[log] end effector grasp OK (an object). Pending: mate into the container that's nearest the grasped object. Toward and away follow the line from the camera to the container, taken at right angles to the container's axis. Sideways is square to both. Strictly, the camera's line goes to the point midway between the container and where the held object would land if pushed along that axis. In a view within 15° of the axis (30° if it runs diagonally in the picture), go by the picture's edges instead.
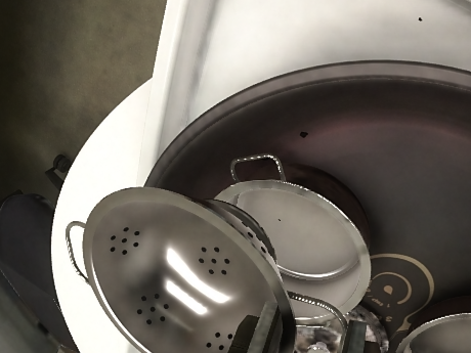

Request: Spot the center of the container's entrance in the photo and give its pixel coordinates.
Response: [280, 260]
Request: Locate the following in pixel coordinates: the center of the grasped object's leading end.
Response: [220, 253]
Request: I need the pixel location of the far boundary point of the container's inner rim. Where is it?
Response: [248, 302]
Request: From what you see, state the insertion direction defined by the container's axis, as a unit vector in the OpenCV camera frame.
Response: [0.40, -0.44, 0.81]
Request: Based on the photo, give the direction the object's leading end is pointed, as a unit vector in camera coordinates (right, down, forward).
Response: [0.40, -0.35, 0.85]
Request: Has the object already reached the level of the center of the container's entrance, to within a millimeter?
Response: no
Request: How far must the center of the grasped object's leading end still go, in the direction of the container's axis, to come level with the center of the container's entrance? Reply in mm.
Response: 32.4 mm
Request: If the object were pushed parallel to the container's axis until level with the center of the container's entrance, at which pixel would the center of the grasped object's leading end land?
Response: [248, 217]
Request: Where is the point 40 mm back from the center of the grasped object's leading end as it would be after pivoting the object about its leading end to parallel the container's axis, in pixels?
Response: [176, 310]
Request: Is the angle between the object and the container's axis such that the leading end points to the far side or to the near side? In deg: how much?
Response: far side, 5°
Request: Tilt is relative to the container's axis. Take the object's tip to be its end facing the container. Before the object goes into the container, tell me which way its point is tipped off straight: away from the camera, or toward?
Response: Away
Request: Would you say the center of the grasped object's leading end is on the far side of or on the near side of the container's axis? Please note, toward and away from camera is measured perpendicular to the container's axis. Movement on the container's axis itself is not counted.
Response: near side
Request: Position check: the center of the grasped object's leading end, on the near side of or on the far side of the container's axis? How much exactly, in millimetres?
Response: near side, 13.9 mm
